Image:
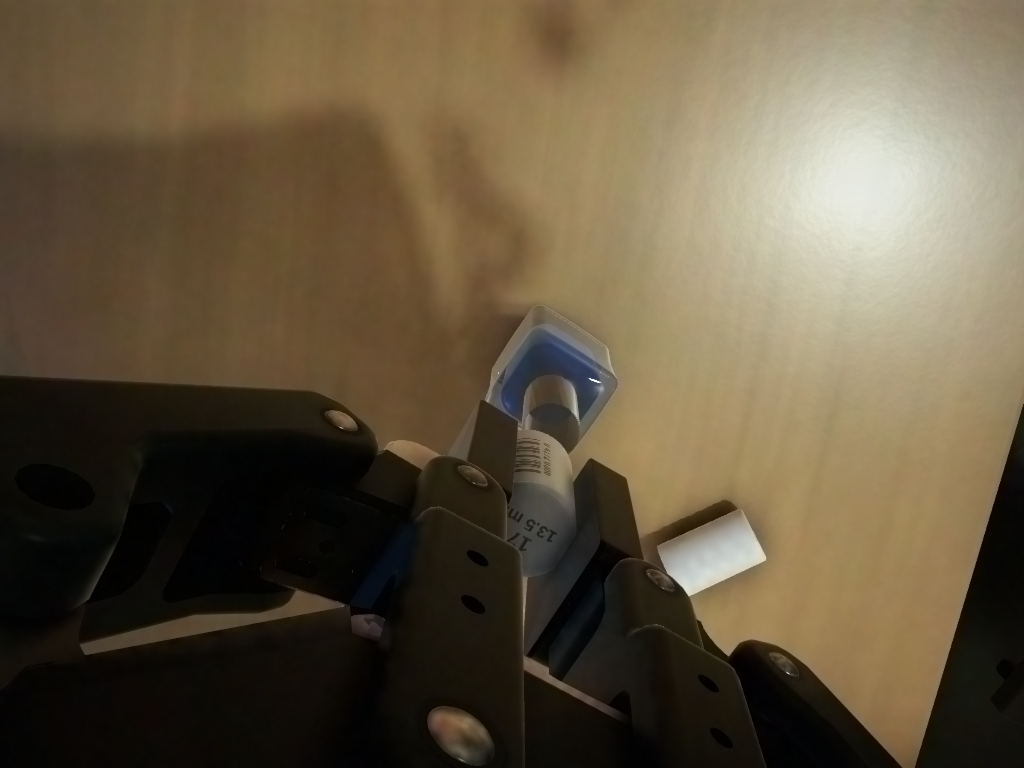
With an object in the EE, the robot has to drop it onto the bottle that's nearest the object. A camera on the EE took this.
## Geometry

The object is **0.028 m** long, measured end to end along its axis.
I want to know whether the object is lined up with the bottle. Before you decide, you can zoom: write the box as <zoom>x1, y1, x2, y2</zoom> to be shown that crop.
<zoom>390, 330, 660, 600</zoom>
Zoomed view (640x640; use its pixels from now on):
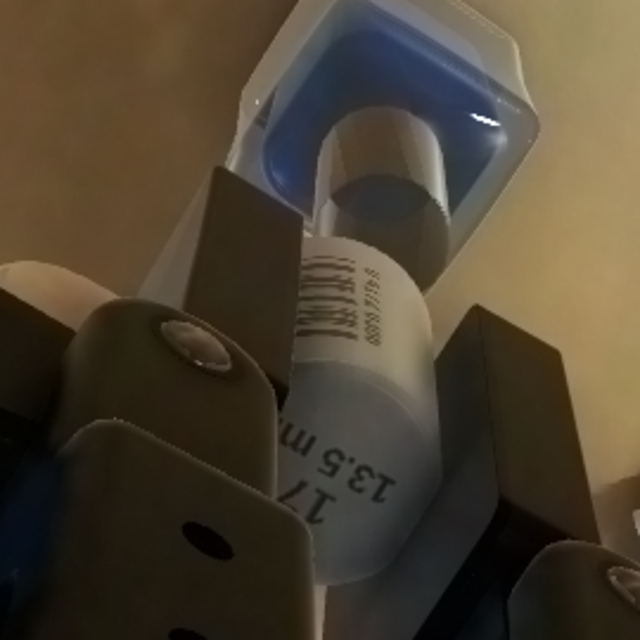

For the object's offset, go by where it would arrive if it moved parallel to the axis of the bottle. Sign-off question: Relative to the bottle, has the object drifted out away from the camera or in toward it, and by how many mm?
In toward the camera, 2.1 mm

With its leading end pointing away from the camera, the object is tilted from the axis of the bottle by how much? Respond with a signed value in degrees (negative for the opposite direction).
+1
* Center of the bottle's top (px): (381,239)
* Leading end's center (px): (324,337)
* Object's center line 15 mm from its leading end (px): (321,408)
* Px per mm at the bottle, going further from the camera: 10.1
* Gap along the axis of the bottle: 3.21 cm
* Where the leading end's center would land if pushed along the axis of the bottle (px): (331,216)
